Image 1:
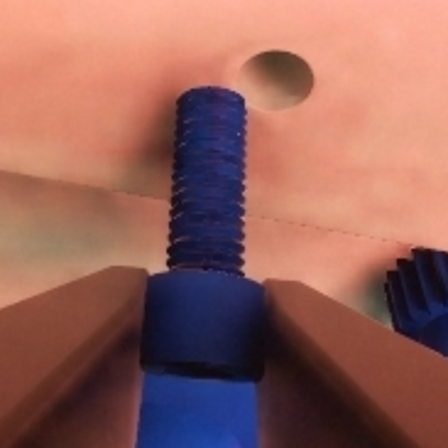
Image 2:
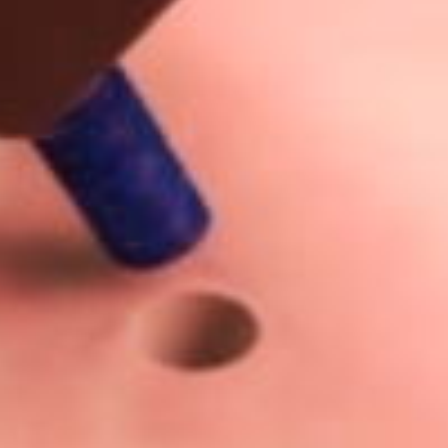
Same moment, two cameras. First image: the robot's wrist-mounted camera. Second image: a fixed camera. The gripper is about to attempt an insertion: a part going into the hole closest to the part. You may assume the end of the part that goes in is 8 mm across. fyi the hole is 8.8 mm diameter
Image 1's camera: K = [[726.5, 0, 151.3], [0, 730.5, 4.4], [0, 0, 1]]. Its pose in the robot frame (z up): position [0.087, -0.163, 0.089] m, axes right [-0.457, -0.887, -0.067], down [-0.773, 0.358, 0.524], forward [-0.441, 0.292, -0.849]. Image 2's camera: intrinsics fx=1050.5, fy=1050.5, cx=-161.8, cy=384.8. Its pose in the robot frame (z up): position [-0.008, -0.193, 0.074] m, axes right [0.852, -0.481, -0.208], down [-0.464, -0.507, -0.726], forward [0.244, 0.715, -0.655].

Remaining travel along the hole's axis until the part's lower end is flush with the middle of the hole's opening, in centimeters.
0.36 cm
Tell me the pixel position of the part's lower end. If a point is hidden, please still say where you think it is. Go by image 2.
(160, 235)
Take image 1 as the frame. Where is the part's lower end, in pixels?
(211, 102)
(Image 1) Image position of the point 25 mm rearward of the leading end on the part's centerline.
(202, 340)
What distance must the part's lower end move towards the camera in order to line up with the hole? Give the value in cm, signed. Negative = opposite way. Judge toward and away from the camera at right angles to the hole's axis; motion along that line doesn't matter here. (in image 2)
0.70
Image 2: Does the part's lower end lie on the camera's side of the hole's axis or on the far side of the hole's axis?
Far side
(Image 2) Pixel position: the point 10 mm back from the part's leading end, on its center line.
(100, 143)
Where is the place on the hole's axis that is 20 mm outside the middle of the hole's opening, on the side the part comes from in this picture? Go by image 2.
(197, 84)
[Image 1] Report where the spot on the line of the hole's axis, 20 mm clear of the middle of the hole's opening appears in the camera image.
(290, 213)
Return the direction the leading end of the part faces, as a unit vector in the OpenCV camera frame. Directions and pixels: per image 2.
[0.60, 0.60, 0.53]
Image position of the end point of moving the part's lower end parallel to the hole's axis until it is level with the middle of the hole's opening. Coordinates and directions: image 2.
(160, 272)
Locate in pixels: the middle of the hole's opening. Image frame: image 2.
(193, 328)
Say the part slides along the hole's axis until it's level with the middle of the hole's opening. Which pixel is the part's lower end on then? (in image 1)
(211, 83)
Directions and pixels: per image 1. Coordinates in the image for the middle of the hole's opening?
(274, 82)
